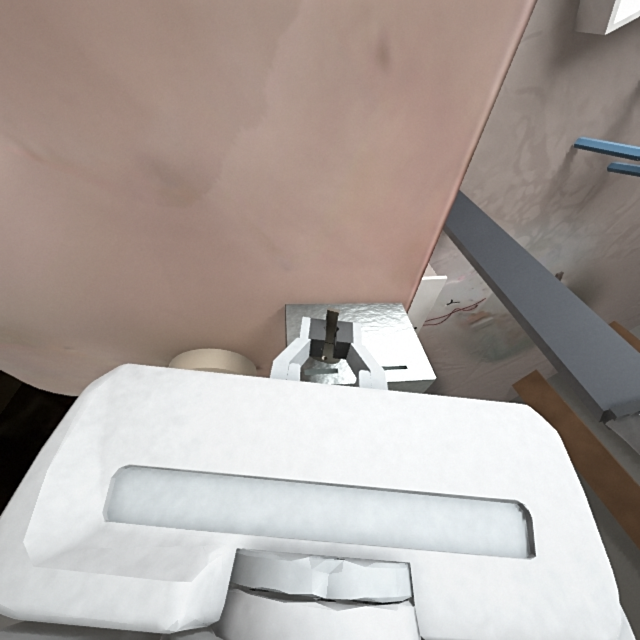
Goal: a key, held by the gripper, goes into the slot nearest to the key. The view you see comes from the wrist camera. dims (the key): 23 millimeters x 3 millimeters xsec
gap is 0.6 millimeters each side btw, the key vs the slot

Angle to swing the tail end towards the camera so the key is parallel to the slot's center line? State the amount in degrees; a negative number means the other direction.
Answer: -1

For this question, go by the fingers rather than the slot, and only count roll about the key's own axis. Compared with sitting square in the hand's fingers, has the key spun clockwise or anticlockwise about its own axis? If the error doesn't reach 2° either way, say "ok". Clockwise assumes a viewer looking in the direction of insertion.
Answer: clockwise

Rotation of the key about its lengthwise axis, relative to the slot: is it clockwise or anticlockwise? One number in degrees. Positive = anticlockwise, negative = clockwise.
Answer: -21

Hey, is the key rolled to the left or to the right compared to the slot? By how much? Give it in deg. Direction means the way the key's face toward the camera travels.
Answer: left, 21°

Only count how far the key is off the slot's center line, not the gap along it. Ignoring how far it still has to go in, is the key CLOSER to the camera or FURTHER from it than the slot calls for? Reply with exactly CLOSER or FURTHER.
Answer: FURTHER

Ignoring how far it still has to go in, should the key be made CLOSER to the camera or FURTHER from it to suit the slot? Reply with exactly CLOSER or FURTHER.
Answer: CLOSER
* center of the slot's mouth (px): [321, 371]
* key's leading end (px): [323, 360]
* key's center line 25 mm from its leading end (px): [327, 340]
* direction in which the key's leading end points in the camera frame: [-0.09, 0.65, 0.75]
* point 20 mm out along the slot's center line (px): [324, 355]
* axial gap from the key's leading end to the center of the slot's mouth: 0.0019 m
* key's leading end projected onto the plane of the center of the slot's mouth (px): [323, 362]
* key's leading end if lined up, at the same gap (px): [321, 370]
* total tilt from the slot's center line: 1°
